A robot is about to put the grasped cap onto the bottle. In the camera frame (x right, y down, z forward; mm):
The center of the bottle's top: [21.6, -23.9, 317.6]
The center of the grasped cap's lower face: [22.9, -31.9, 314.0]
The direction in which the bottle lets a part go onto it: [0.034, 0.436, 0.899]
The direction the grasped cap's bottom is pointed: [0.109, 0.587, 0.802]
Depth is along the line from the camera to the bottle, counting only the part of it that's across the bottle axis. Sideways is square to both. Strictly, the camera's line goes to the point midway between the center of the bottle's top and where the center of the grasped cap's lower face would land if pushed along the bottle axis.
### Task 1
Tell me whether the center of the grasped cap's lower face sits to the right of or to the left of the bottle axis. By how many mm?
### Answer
right, 1.0 mm

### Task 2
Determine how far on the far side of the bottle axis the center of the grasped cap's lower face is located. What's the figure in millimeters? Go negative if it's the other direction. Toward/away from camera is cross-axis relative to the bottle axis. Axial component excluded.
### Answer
+5.8

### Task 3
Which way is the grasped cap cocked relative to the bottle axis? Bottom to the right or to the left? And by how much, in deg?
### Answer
right, 5.1°

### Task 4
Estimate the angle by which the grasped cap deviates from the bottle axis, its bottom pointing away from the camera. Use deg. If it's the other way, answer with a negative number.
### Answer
-9.9
